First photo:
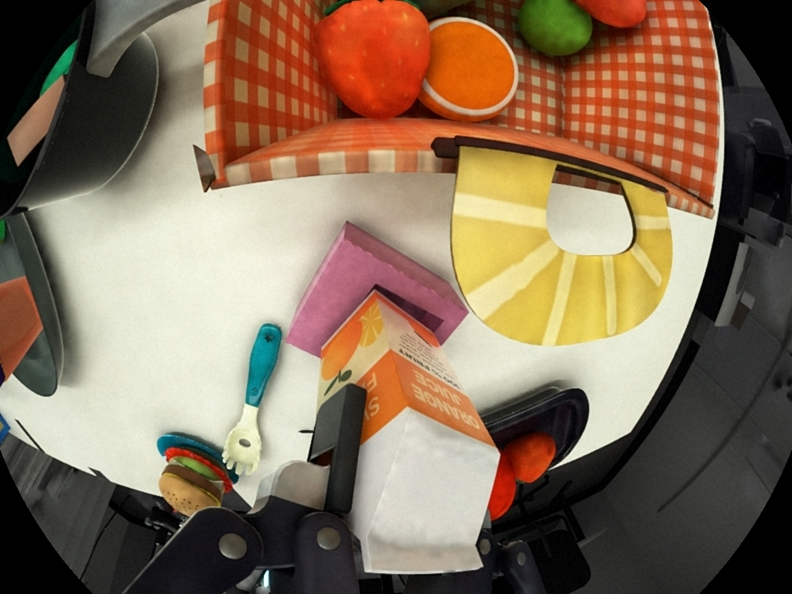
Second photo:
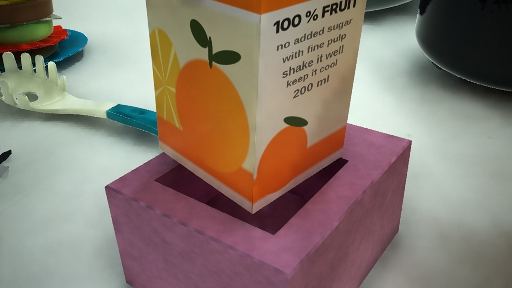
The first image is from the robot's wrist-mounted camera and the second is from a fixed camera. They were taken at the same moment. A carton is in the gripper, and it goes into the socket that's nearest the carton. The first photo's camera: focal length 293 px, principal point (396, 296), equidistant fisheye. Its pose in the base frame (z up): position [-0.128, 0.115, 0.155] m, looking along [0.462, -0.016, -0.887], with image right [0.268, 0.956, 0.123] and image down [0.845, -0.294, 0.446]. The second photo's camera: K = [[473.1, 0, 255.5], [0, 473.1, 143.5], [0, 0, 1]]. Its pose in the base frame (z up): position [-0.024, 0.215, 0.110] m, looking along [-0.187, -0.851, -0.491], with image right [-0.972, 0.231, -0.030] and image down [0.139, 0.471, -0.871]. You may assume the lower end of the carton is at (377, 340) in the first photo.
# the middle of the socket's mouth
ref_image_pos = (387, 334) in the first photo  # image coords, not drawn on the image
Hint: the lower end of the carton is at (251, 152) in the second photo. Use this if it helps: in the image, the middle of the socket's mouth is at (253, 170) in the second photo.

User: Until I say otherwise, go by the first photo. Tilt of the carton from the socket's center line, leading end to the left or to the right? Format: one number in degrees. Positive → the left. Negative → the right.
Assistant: 3
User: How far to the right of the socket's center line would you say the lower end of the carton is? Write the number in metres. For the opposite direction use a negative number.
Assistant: -0.0051
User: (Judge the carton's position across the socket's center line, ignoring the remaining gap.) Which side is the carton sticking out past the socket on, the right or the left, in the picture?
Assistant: left
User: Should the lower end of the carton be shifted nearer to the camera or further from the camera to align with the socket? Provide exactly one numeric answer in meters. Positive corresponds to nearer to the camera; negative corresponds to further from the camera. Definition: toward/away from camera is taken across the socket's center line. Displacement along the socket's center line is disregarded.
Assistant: 0.0004
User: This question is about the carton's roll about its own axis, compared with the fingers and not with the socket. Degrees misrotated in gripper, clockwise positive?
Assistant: +6°
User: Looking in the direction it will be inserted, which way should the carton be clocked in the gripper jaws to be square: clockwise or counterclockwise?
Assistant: Counterclockwise
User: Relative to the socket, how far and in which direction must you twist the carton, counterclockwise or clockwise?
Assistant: Twist it 9° counterclockwise.
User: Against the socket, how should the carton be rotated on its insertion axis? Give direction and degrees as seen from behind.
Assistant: Anticlockwise 9°
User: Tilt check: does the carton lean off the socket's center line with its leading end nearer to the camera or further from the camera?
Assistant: Further
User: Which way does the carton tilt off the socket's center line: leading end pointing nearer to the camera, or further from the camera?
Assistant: Further
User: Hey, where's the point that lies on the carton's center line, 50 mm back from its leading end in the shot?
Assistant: (395, 414)
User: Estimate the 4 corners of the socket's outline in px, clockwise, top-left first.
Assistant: (374, 282), (444, 320), (397, 376), (331, 347)
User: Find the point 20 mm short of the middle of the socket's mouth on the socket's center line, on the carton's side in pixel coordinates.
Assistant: (391, 360)
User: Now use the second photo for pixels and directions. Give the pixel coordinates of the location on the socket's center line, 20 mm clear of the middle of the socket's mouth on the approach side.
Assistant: (251, 106)
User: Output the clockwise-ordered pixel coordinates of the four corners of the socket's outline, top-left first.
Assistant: (151, 180), (240, 125), (351, 160), (273, 235)
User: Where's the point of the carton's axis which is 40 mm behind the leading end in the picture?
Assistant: (256, 18)
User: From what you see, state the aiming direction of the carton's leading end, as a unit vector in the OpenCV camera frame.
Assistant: [-0.03, 0.84, 0.54]
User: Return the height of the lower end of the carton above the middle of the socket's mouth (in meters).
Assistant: 0.0030 m
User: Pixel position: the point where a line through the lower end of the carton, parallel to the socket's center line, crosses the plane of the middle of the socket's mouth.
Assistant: (251, 161)
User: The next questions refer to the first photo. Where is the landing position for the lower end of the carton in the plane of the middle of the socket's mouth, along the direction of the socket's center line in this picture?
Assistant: (377, 336)
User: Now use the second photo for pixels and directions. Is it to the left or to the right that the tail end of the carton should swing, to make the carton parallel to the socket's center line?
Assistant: Left
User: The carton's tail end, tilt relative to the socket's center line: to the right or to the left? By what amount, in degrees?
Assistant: Right, 4°
